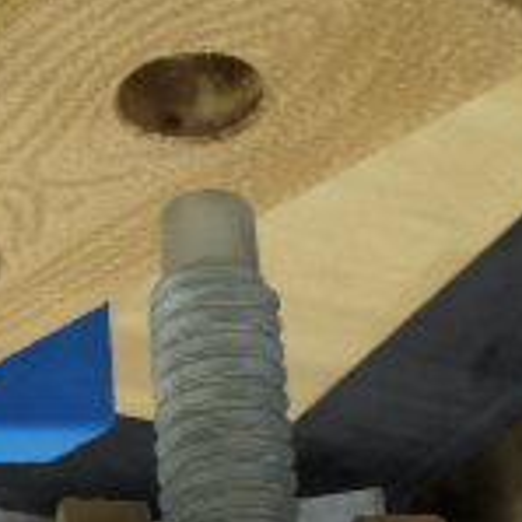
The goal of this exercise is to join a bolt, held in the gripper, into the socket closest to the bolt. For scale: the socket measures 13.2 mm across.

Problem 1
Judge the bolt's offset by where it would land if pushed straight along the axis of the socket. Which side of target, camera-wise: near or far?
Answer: Far.
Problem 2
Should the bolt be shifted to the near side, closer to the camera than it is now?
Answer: Yes
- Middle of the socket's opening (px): (191, 99)
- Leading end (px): (205, 212)
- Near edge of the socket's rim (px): (187, 55)
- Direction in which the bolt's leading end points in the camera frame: [0.04, -0.83, 0.55]
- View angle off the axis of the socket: 53 degrees
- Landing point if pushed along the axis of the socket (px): (196, 111)
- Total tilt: 0 degrees
